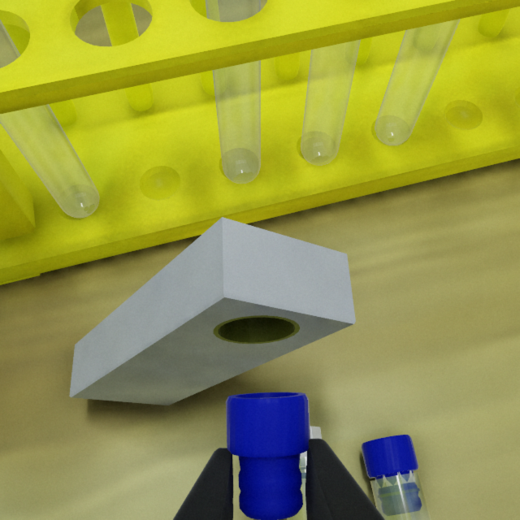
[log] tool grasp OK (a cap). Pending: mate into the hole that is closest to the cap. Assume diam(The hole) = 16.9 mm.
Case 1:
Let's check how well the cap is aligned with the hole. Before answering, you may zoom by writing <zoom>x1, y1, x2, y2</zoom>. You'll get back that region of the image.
<zoom>130, 210, 440, 520</zoom>
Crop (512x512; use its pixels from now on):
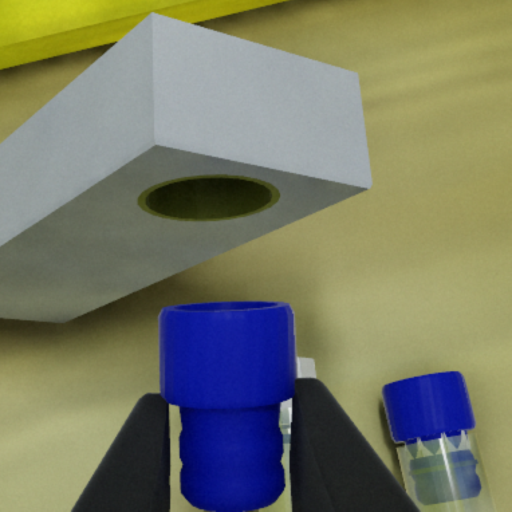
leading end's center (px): (225, 306)
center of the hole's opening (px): (208, 199)
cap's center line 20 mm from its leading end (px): (232, 486)
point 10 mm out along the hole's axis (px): (212, 273)
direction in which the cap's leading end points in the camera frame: [-0.04, -0.99, 0.17]
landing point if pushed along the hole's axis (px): (219, 177)

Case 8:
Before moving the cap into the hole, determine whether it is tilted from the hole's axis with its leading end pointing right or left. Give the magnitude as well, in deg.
right, 1°

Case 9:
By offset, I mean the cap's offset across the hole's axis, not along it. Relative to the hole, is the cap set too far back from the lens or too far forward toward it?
Too far forward toward the lens, 8 mm.

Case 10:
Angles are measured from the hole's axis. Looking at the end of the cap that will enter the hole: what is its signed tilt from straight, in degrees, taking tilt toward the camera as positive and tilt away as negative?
16°

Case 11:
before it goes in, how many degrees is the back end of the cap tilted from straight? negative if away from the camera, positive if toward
-16°
